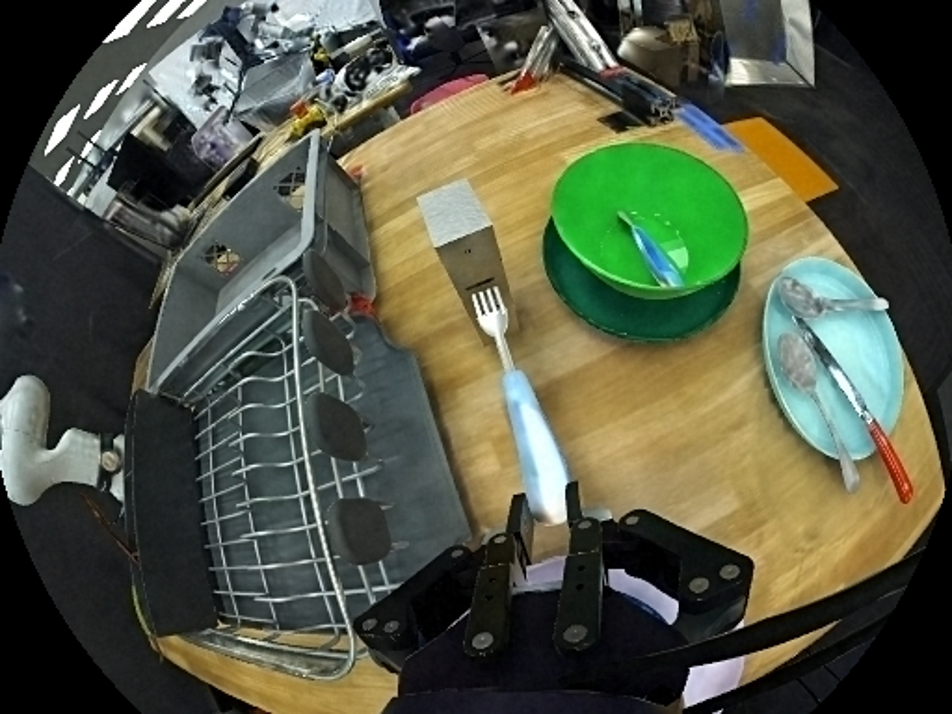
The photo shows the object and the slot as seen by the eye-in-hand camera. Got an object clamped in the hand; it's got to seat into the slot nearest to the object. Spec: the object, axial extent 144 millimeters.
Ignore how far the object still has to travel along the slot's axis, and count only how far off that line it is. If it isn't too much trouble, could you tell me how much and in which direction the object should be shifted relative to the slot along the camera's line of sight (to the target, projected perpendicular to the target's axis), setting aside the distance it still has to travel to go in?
3 mm away from the camera
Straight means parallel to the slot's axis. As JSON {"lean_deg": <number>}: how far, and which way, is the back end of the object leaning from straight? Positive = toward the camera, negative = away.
{"lean_deg": -5.0}
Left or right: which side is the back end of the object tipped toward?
Left
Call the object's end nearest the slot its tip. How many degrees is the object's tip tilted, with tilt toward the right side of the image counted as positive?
4.1°
